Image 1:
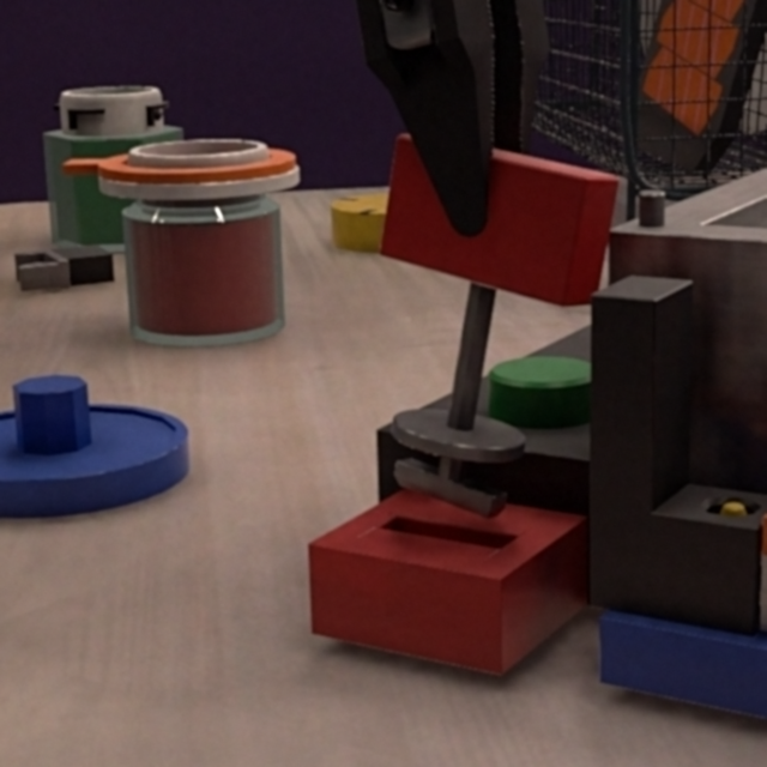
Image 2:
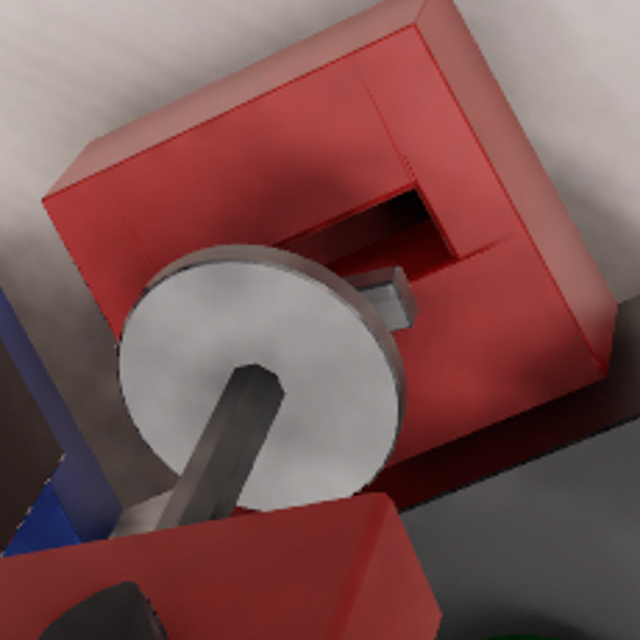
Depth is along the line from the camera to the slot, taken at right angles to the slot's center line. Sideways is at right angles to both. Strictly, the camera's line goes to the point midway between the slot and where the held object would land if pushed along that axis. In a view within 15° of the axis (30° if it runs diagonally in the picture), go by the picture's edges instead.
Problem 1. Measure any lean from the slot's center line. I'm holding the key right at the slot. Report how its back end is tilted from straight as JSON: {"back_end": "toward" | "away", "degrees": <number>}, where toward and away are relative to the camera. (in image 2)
{"back_end": "away", "degrees": 10}

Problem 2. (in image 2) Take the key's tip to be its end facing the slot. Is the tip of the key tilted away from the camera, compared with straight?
No

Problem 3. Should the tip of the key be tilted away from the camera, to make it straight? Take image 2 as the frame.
Yes

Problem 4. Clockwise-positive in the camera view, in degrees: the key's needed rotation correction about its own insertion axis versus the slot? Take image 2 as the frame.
-8°

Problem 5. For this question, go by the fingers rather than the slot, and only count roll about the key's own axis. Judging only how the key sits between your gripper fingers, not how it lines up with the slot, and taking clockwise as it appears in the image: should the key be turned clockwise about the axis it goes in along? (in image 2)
No
